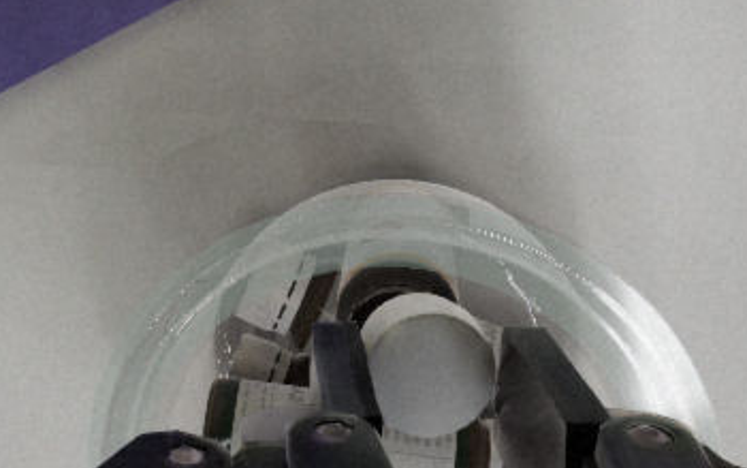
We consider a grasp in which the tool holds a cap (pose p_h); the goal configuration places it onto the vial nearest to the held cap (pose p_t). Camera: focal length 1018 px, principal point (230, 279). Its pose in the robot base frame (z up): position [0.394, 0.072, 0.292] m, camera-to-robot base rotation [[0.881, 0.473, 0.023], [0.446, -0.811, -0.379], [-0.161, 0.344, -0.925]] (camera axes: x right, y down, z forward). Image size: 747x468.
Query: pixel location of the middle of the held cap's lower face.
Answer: (416, 350)
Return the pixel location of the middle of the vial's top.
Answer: (396, 337)
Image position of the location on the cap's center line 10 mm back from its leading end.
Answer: (426, 369)
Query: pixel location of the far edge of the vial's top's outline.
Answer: (396, 382)
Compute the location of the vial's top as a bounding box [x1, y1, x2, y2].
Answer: [347, 292, 446, 381]
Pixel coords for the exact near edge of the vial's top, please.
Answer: (396, 291)
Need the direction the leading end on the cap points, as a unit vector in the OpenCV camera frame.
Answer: [0.02, -0.24, 0.97]
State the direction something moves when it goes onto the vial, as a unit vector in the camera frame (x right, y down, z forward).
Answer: [0.16, -0.34, 0.93]
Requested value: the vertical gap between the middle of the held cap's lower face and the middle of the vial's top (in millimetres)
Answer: 13
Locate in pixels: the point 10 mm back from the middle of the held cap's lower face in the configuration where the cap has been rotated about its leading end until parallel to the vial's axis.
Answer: (417, 375)
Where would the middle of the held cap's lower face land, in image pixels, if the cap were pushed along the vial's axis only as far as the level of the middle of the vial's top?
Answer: (415, 320)
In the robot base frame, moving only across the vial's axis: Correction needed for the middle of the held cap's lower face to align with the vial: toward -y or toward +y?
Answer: -y
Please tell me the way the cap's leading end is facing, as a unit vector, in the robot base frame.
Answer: [-0.07, -0.16, -0.98]
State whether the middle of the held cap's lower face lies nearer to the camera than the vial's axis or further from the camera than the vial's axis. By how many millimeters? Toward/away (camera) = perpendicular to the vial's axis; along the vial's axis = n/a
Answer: 3 mm nearer
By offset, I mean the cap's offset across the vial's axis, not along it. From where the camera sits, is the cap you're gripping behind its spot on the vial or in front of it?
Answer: In front
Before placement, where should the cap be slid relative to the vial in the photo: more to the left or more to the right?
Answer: It should be slid more to the left.
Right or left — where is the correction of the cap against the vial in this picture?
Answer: Left
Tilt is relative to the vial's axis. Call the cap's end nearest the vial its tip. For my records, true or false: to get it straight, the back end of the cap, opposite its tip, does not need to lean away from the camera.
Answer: False
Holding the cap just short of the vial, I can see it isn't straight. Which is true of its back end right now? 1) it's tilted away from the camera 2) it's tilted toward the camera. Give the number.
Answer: 2
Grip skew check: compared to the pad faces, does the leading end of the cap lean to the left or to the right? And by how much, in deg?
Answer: 1° right
